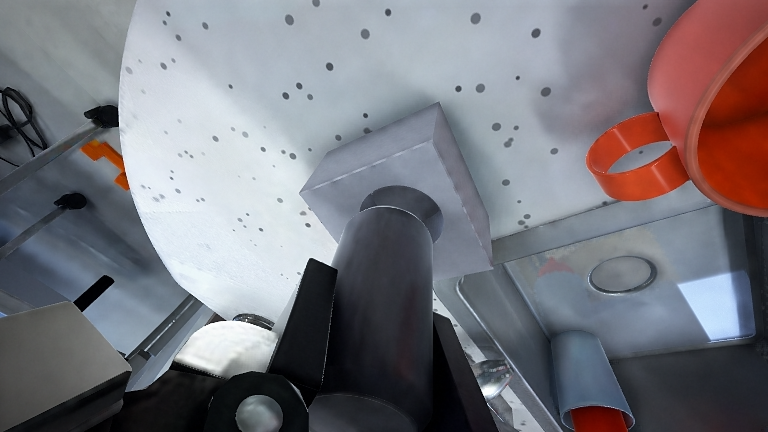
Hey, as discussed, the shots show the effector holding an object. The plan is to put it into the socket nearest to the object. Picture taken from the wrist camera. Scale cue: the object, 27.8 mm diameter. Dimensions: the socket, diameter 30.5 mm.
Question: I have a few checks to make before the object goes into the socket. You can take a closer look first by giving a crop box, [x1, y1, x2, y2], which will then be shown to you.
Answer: [230, 52, 610, 432]
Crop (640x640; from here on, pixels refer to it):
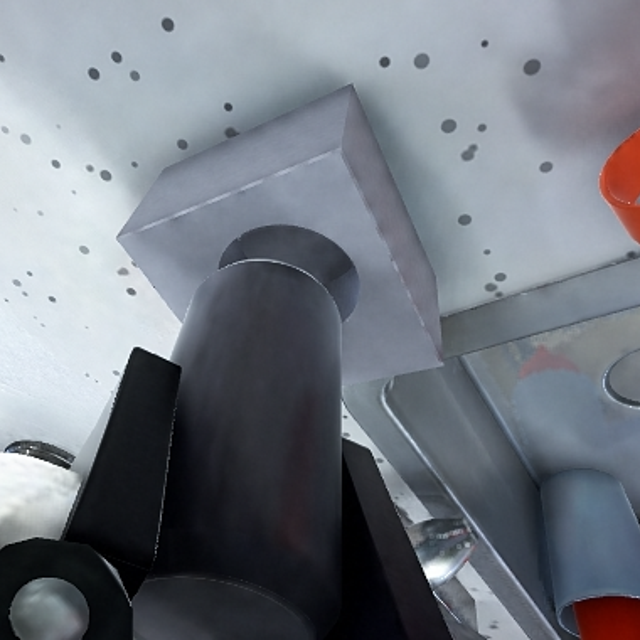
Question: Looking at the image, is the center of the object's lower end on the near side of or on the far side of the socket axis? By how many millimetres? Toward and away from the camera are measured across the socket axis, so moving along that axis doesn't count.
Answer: Near side, 4.8 mm
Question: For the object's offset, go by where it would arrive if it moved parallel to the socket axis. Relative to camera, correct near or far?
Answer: Far
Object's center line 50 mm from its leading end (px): [217, 585]
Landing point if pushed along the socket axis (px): [279, 264]
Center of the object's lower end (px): [266, 310]
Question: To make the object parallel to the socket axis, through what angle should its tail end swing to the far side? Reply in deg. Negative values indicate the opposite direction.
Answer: 4
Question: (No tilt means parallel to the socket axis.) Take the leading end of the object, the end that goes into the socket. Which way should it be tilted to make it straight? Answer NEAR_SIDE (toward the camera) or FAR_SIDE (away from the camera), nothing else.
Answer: NEAR_SIDE
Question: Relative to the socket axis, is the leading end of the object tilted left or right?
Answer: Left
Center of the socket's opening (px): [287, 285]
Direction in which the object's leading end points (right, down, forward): [0.12, -0.57, 0.81]
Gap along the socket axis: 14.5 mm
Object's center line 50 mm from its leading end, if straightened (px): [189, 592]
